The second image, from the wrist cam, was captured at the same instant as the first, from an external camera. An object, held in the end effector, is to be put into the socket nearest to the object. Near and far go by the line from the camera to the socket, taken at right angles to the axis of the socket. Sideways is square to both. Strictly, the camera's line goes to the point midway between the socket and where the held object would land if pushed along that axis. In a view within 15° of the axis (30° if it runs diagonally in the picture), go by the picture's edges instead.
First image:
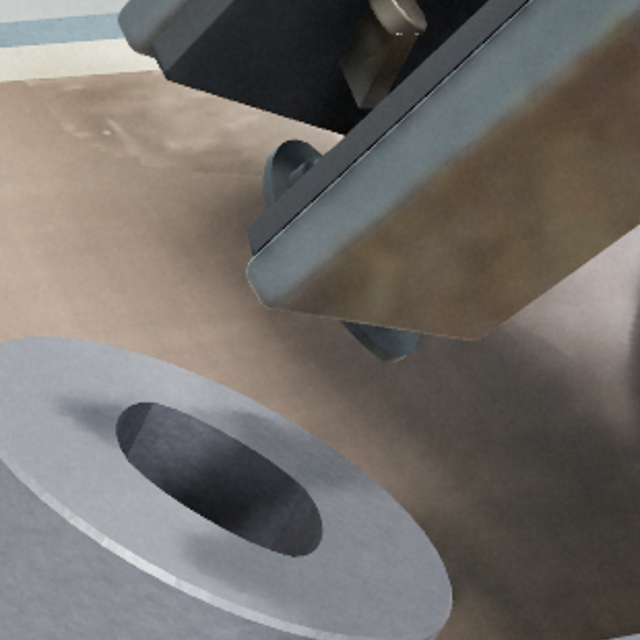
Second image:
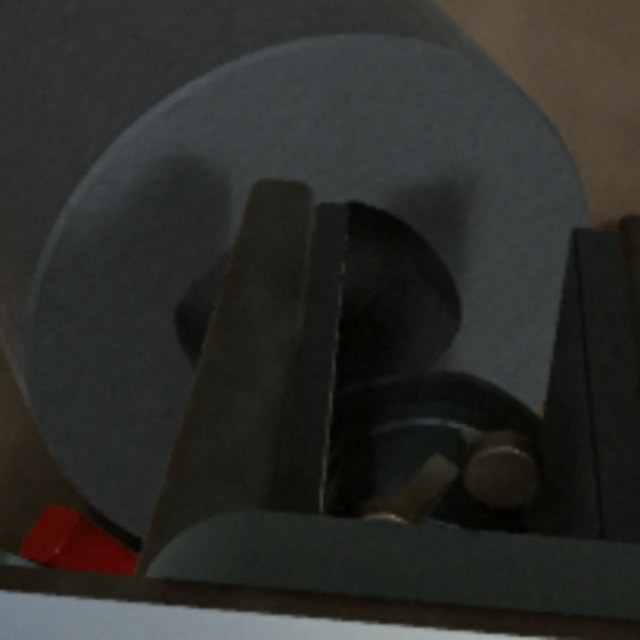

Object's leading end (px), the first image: [340, 251]
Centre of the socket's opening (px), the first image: [220, 475]
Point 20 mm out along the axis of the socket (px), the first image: [316, 295]
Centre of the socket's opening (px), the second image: [322, 319]
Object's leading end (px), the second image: [431, 480]
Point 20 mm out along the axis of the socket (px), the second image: [408, 445]
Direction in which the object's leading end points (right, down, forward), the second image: [0.06, -0.61, 0.79]
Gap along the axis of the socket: 25 mm
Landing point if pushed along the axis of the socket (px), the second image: [324, 321]
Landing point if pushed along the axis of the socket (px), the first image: [221, 474]
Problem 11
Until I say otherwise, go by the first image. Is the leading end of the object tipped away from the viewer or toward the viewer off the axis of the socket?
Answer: Away
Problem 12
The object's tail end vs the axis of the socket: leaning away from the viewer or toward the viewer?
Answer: Toward
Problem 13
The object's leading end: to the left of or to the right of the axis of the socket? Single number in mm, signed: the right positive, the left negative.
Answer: 0
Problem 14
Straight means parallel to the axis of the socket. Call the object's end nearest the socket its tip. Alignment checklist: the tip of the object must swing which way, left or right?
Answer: right
